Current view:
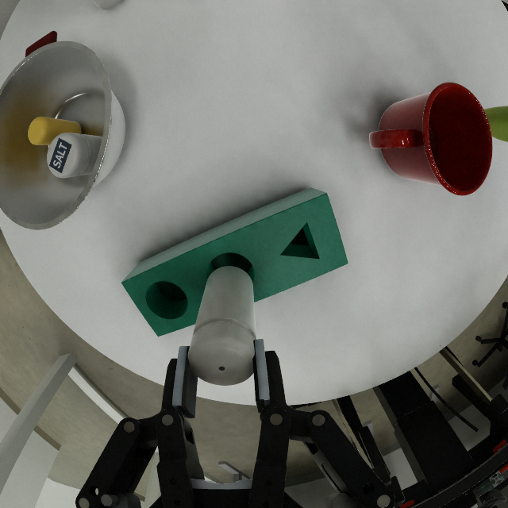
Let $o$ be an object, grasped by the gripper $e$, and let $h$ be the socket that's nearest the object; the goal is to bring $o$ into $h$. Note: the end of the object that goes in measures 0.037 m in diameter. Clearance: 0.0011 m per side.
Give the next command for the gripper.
Swing the object's tail end 2° closer to the camera, pivoting on its leading end. Move the object 6.2 mm closer to the camera. Then guide it straight in.
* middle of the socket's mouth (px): (230, 275)
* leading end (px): (229, 285)
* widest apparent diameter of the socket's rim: 48 px
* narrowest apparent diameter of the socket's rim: 43 px
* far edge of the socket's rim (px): (228, 296)
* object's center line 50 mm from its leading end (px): (225, 325)
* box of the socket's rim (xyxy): [206, 252, 254, 296]
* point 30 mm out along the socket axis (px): (228, 293)
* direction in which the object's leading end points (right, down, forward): [-0.03, -0.38, 0.92]
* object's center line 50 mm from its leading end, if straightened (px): (227, 322)
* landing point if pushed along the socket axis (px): (230, 282)
